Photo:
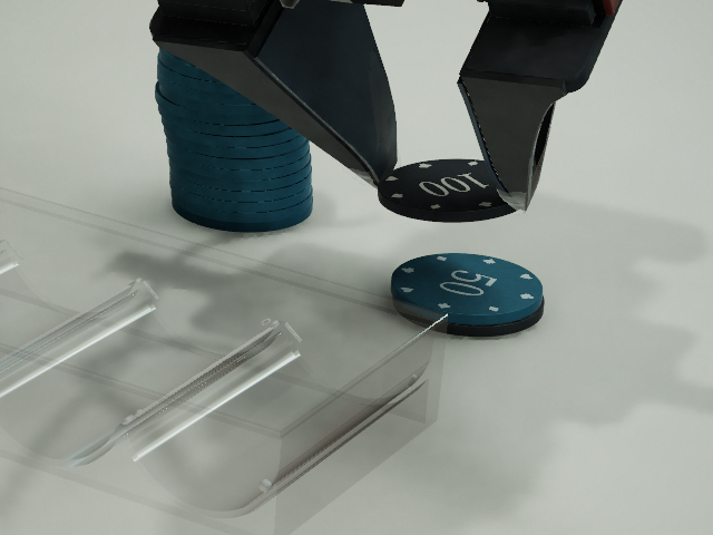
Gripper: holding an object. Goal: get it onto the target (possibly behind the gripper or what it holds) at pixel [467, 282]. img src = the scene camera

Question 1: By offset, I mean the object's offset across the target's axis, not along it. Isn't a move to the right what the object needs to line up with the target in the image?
Yes
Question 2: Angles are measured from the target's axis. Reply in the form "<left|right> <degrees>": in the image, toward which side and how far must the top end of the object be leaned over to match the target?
right 5
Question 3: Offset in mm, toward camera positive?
-1 mm
